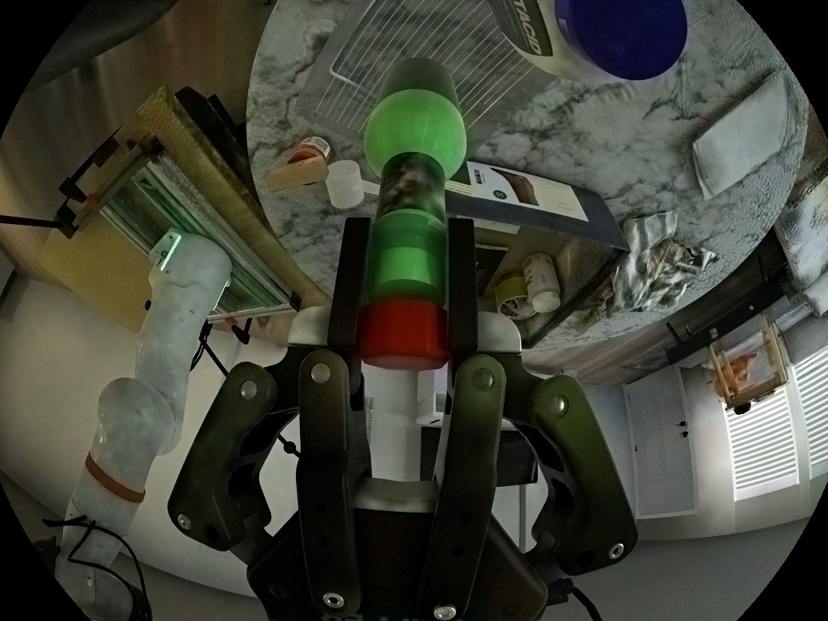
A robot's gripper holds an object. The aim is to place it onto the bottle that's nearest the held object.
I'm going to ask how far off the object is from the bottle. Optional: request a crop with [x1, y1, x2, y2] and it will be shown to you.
[330, 250, 490, 410]
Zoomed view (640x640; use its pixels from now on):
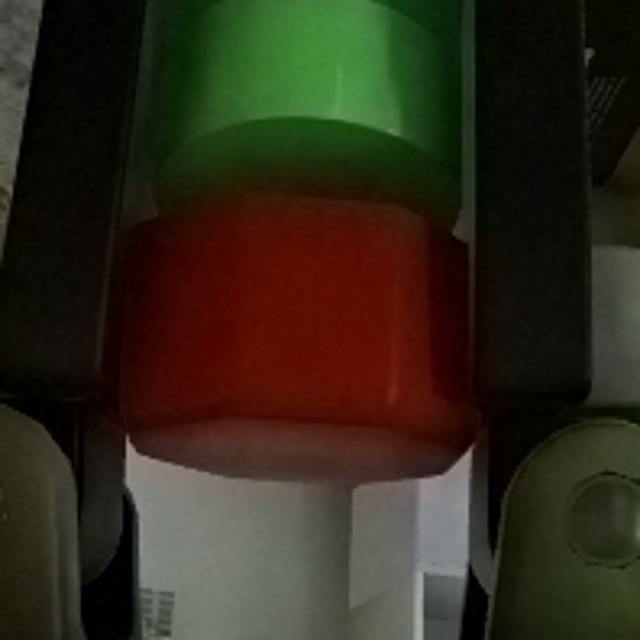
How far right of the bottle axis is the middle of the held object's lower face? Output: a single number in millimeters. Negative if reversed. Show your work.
Leading end at (305, 262), bottle at (305, 208)
Gap along the axis ≈ 4.3 mm
Pushed straight on, it lands at (308, 209)
Its miss has a component of 2.7 px right
Scale that way ≈ 14.24 px/mm
Offset = 2.7 / 14.24 = 0.2 mm
So: 0.2
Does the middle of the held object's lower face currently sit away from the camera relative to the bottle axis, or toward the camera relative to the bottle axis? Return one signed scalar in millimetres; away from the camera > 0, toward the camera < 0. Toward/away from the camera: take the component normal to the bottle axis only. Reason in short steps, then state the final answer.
Leading end at (305, 262), bottle at (305, 208)
Gap along the axis ≈ 4.3 mm
Pushed straight on, it lands at (308, 209)
Its miss has a component of 0.8 px away from the camera
Scale that way ≈ 7.53 px/mm
Offset = 0.8 / 7.53 = 0.1 mm
So: 0.1
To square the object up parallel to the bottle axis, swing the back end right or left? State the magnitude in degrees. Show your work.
Leading end at (305, 262)
10 mm back along its center line: (298, 404)
If it were straight, that would be at (298, 397)
The difference has a component of 0.3 px left
At about 15.32 px/mm, that's 0.3 / 15.32 = 0.0 mm
Its back end leans asin(0.0 / 10) = 0° that way
So: 0 degrees
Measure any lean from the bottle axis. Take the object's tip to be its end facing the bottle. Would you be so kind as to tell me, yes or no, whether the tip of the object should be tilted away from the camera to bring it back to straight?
Yes
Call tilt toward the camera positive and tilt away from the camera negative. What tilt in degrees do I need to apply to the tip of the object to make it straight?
-9°
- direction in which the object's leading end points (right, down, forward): [0.04, -0.93, 0.37]
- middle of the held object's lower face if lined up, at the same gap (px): (302, 262)
